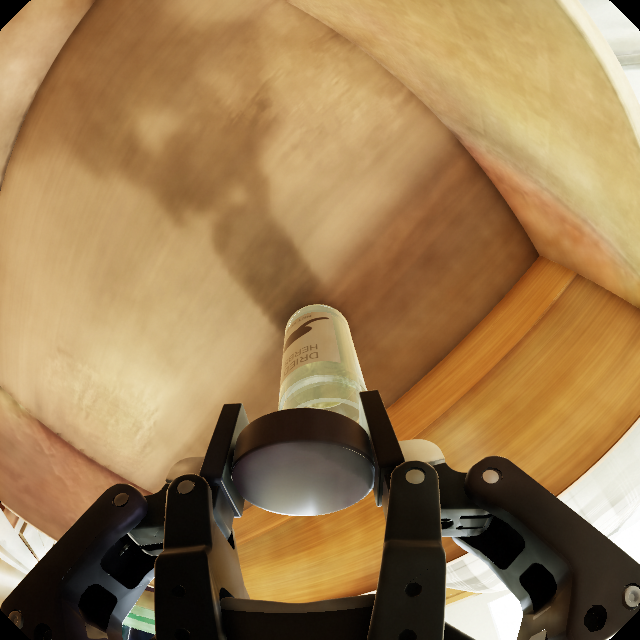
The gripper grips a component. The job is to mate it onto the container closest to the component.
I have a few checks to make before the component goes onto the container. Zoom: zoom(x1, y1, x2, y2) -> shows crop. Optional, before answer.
zoom(160, 300, 470, 610)
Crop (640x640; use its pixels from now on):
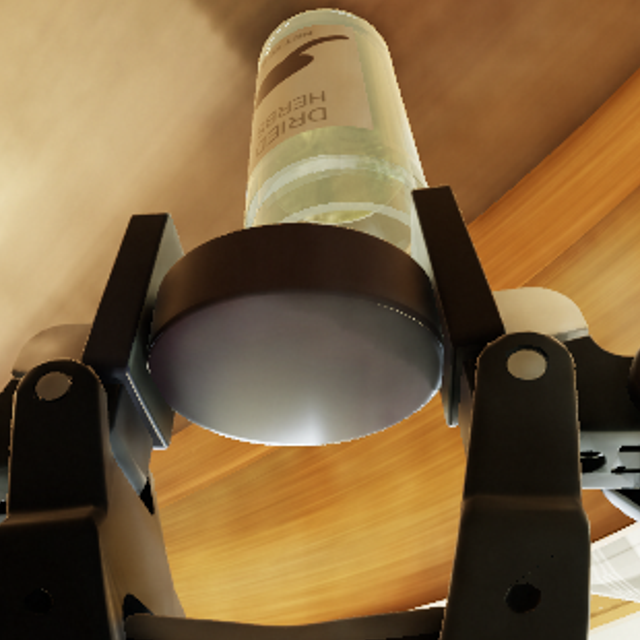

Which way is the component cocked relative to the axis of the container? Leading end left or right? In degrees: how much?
0°

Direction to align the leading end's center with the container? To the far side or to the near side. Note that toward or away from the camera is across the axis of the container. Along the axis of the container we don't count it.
far side

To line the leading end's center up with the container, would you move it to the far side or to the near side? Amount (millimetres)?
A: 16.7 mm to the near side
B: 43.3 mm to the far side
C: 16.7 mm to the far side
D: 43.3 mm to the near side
C
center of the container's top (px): (344, 271)
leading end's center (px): (296, 320)
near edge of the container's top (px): (342, 202)
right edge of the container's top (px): (438, 262)
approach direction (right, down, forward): [-0.06, -0.45, 0.89]

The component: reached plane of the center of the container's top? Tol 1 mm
no
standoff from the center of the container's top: 24.7 mm
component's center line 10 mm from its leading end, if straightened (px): (298, 373)
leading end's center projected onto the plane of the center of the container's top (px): (293, 215)
